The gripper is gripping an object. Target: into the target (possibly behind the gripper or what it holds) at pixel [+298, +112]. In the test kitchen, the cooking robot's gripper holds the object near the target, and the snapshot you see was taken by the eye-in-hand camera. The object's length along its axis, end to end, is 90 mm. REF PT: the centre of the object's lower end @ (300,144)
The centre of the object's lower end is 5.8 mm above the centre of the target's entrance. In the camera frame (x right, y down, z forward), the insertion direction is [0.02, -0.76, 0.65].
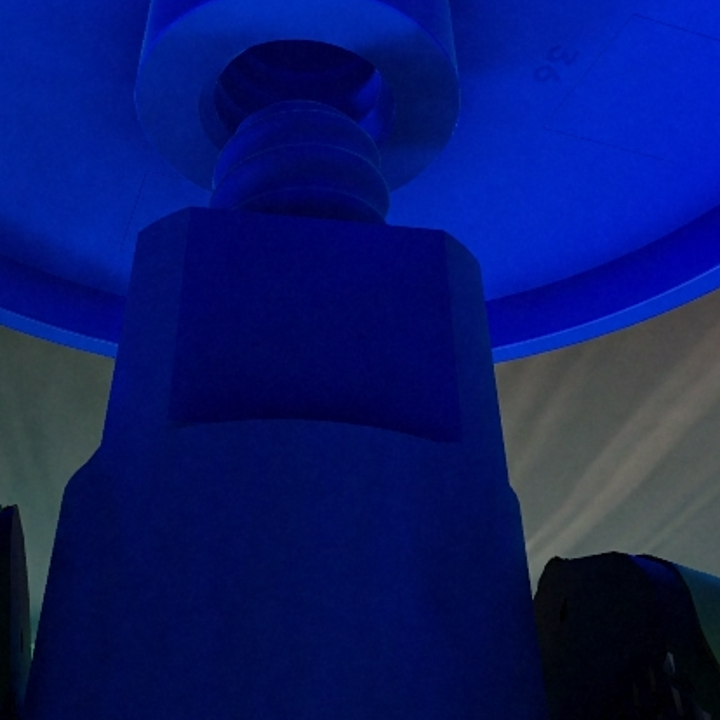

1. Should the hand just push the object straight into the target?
Yes. It's lined up and straight, so slide it straight in.
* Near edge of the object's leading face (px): (301,95)
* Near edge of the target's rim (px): (300,38)
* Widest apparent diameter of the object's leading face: 136 px
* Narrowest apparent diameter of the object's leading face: 92 px
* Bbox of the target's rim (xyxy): [201, 39, 395, 174]
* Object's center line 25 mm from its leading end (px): (295,307)
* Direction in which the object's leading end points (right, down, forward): [0.02, -0.76, 0.65]
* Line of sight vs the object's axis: 47°
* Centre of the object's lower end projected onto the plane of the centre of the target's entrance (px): (301,112)
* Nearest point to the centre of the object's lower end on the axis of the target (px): (297,144)
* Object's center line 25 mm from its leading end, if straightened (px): (295,308)
